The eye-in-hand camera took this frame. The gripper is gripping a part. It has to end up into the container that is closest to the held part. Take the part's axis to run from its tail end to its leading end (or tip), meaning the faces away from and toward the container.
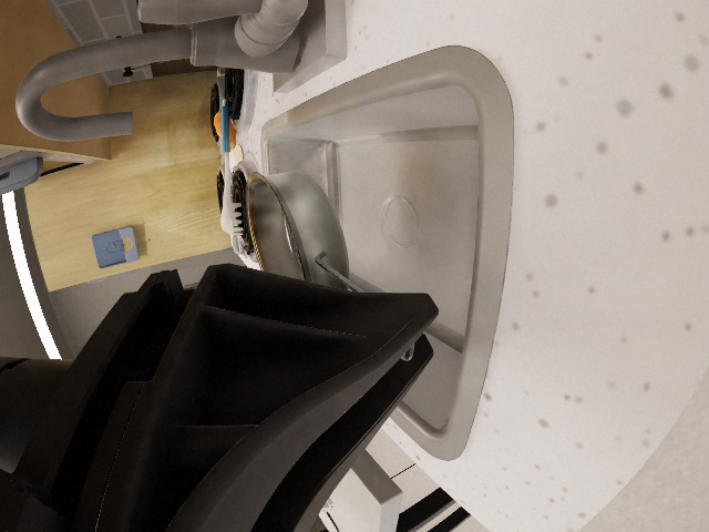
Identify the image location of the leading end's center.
[313, 239]
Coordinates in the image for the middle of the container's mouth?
[320, 239]
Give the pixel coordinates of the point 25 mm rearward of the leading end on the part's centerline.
[277, 251]
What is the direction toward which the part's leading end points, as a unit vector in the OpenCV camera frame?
[0.83, -0.31, 0.46]
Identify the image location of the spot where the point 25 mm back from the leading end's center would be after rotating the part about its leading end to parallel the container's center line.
[276, 247]
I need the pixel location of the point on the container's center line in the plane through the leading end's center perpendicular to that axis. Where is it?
[309, 241]
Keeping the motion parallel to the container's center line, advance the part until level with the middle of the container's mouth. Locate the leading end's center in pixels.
[324, 237]
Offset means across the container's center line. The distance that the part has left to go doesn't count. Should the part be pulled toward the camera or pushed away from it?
pushed
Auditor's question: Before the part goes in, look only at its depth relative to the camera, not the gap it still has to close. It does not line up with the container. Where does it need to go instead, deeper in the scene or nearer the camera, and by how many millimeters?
Deeper in the scene, 7.2 mm
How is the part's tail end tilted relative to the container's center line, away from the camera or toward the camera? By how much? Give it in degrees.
0 degrees
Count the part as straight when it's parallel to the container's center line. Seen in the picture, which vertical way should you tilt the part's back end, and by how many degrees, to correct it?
Up, 6°
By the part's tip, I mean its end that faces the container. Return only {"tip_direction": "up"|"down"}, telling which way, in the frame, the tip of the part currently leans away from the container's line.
{"tip_direction": "up"}
